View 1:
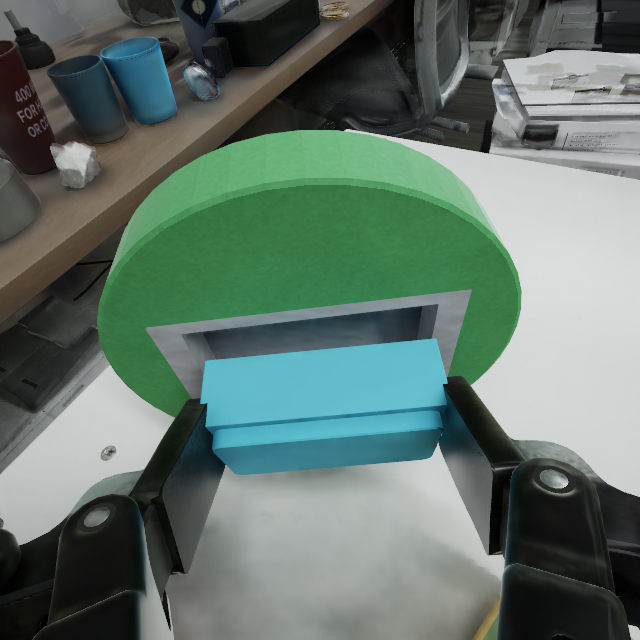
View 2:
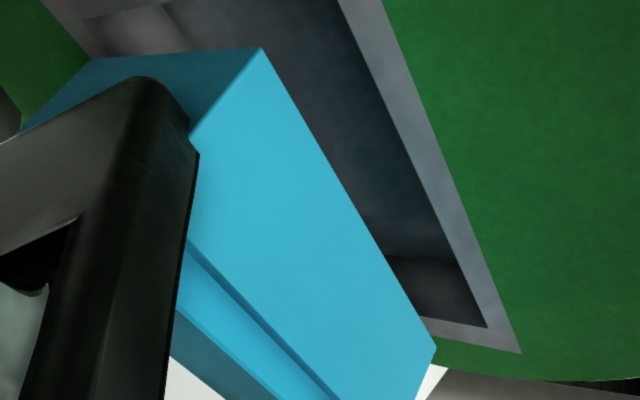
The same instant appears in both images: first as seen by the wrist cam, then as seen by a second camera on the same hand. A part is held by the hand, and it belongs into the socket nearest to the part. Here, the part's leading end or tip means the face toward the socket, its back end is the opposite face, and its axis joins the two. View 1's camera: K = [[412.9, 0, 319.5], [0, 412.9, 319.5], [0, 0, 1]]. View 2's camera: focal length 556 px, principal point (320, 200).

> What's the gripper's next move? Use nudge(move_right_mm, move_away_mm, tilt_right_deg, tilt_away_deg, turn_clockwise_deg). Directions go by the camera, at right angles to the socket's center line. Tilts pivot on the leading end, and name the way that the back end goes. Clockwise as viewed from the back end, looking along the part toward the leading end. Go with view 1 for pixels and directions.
nudge(-2.0, -4.5, 1, -5, 0)

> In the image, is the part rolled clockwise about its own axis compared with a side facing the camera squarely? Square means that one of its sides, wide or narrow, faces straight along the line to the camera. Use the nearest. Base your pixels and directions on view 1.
No
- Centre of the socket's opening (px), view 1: (315, 358)
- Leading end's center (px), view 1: (323, 375)
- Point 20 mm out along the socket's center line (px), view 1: (321, 419)
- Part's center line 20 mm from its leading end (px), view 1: (328, 440)
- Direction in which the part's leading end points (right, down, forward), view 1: [-0.06, -0.82, 0.57]
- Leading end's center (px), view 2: (286, 221)
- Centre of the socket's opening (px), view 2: (315, 197)
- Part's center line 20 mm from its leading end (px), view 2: (214, 335)
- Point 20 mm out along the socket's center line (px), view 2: (255, 316)
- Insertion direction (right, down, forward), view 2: [0.39, -0.78, 0.48]
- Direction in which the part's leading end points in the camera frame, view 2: [0.47, -0.76, 0.45]
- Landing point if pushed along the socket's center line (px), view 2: (296, 203)
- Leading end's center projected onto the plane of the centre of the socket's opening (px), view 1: (322, 366)

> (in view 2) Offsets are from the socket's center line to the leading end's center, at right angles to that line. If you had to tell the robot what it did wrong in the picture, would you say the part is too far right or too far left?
I'd say it's too far left.

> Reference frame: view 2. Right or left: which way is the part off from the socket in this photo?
It's off to the left.
